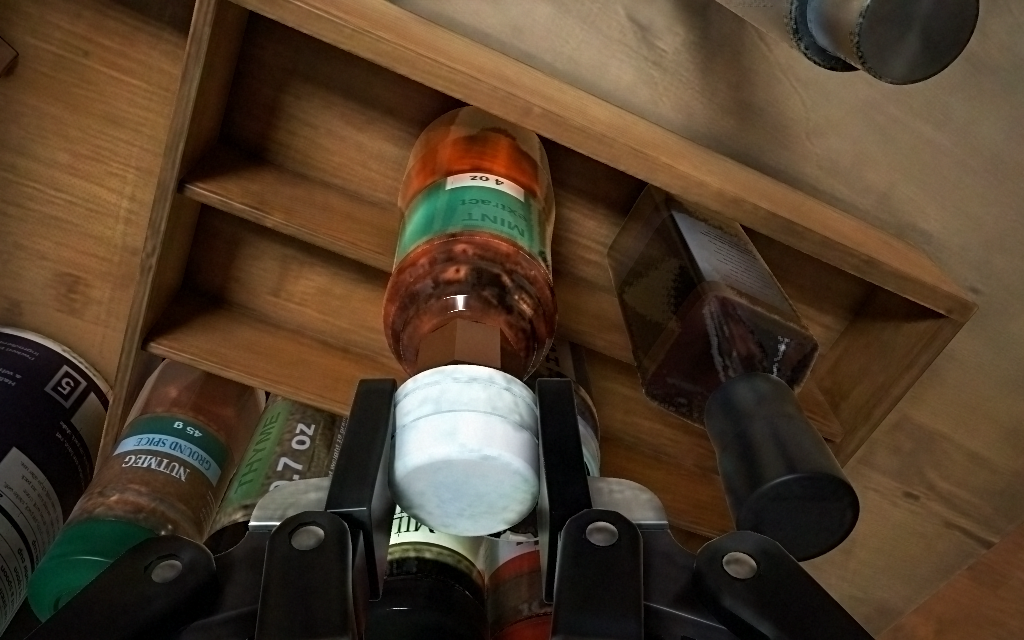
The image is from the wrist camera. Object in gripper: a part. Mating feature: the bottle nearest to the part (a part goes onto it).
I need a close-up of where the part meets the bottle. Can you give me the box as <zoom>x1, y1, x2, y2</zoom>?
<zoom>350, 280, 610, 540</zoom>
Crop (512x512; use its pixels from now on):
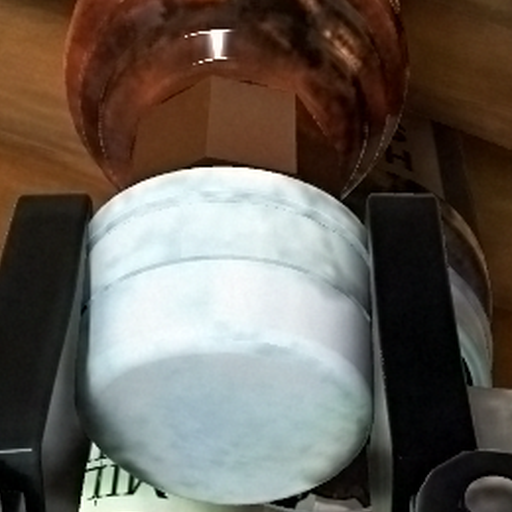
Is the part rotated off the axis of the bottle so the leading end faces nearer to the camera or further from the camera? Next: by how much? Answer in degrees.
13° nearer
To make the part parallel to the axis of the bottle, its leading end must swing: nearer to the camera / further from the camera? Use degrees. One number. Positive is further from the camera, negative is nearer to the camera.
13
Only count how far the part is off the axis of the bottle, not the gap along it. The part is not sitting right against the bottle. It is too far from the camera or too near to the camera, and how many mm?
Too near to the camera, by 4.0 mm.
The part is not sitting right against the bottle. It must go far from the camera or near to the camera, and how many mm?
Far from the camera, by 4.0 mm.
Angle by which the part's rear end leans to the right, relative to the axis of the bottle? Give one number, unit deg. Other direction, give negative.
1
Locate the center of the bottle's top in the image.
(227, 252)
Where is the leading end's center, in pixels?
(229, 262)
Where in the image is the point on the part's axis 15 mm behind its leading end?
(225, 387)
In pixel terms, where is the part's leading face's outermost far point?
(224, 352)
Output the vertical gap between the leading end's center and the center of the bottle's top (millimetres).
6.9
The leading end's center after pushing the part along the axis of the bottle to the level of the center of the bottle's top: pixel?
(230, 221)
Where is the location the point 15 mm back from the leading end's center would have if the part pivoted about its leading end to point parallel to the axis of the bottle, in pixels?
(224, 363)
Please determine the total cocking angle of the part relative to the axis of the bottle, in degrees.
13
